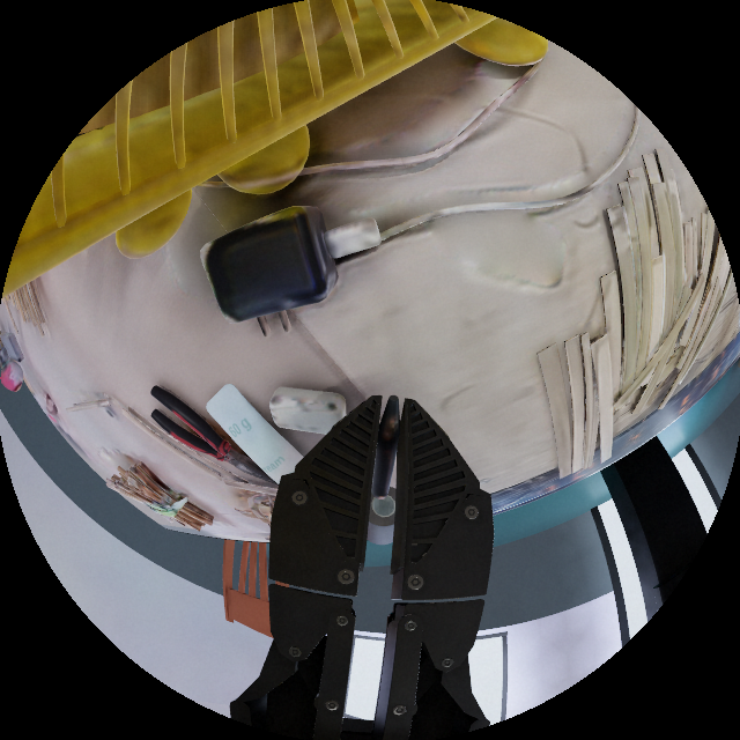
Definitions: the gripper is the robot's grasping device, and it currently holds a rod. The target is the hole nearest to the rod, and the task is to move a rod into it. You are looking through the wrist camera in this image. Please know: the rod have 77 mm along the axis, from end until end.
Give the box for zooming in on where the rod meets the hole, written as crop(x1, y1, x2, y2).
crop(330, 430, 450, 550)
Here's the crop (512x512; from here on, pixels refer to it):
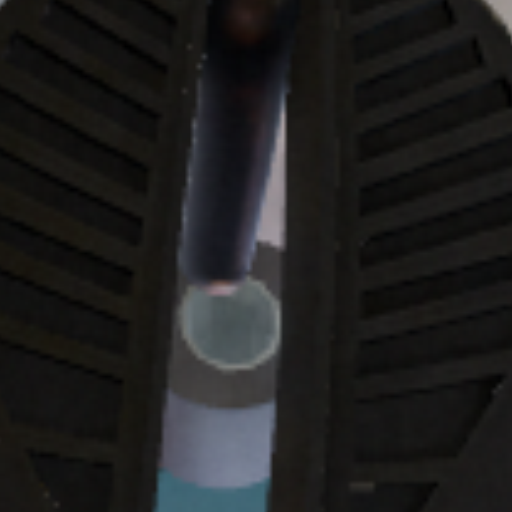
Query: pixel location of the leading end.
[213, 265]
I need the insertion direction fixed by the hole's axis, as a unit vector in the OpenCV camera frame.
[0.01, 0.82, 0.57]
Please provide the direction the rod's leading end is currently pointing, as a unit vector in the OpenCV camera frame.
[-0.05, 0.82, 0.56]
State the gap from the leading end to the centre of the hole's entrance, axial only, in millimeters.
21.6
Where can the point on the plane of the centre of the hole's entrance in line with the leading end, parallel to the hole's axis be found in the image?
[210, 327]
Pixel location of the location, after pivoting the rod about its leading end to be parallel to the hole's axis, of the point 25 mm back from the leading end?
[216, 172]
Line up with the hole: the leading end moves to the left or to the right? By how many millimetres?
3.2 mm right
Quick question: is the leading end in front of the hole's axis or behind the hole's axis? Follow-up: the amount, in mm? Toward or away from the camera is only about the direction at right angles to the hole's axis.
1.5 mm in front
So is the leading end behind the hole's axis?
No
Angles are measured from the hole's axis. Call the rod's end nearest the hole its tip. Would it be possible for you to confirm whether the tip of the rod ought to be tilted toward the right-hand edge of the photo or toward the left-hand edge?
It ought to be tilted toward the right-hand edge.
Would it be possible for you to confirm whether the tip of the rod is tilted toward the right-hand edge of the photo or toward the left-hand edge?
It is tilted toward the left-hand edge.
